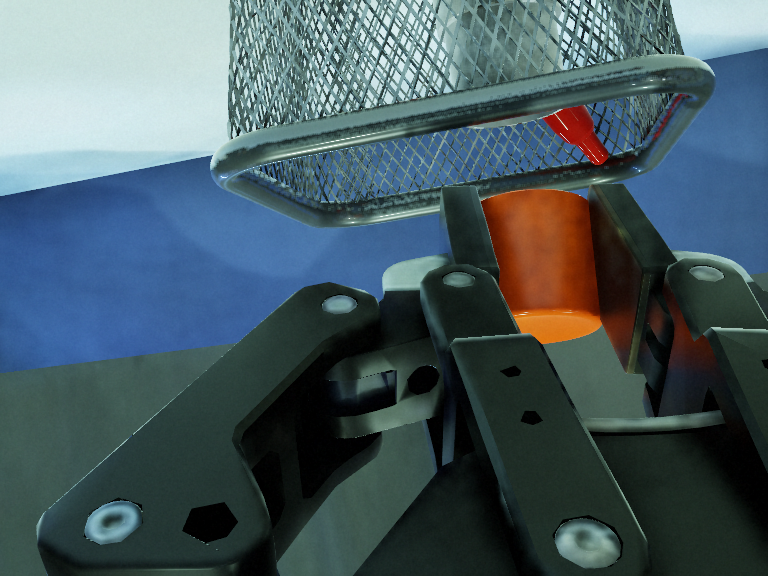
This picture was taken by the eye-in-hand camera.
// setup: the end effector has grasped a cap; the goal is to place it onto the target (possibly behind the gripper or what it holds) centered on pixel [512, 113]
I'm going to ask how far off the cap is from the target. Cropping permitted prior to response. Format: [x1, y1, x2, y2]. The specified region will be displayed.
[350, 30, 720, 400]
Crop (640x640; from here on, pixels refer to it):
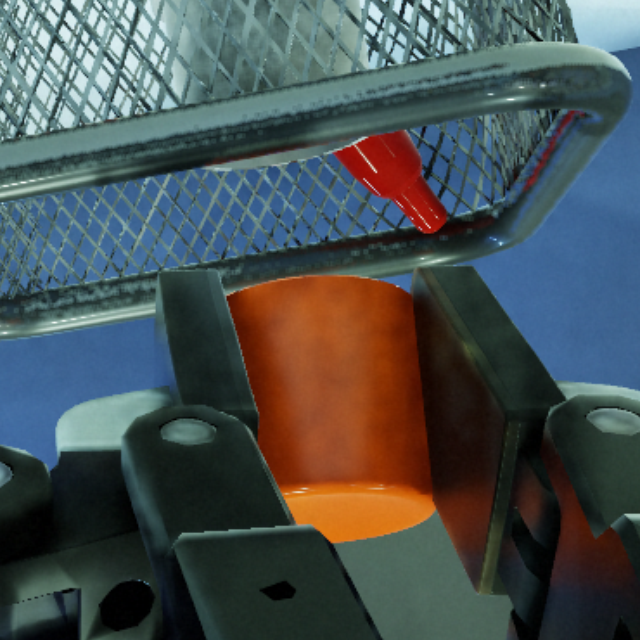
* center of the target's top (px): (280, 143)
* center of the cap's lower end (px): (303, 319)
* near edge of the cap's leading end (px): (298, 275)
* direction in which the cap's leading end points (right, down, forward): [-0.03, -0.95, 0.30]
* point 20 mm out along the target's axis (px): (305, 303)
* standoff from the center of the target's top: 21.9 mm
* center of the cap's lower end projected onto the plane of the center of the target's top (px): (276, 144)

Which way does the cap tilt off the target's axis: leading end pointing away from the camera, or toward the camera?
away

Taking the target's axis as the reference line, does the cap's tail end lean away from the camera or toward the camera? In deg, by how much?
15° toward

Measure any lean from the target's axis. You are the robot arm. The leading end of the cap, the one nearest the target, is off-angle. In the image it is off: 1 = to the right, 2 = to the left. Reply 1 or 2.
1

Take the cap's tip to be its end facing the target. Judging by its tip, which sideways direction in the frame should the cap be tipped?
Left
